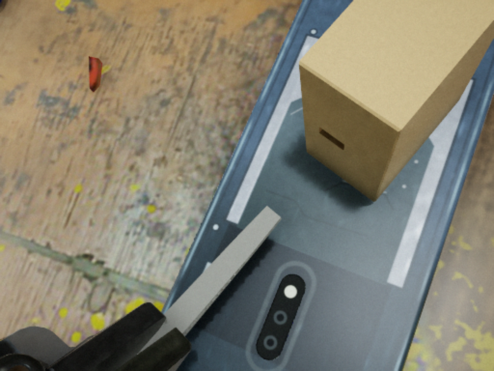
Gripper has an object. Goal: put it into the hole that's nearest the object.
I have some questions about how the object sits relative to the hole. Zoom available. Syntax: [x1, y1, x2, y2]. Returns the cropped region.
[120, 70, 390, 340]
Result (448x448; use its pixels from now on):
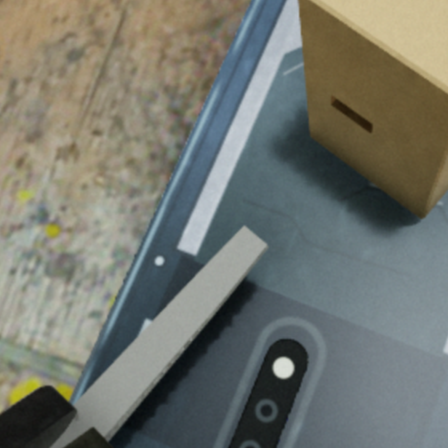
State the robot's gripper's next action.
Swing the object's back end 2 degrees toward the viewer, pivoting on its leading end. Twist it 4 degrees clockwise, as seen from its back end. Move the object 1.4 mm to the left and 1.9 mm toward the viewer. Then slide it straight in.
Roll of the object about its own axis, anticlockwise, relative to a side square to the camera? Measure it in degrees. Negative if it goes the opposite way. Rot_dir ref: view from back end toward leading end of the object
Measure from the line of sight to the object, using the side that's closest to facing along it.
18
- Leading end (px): (256, 236)
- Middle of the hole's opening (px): (351, 114)
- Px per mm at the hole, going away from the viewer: 1.7
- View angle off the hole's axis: 72 degrees
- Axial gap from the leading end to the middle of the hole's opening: 28.0 mm
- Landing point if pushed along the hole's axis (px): (355, 121)
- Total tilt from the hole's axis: 3 degrees
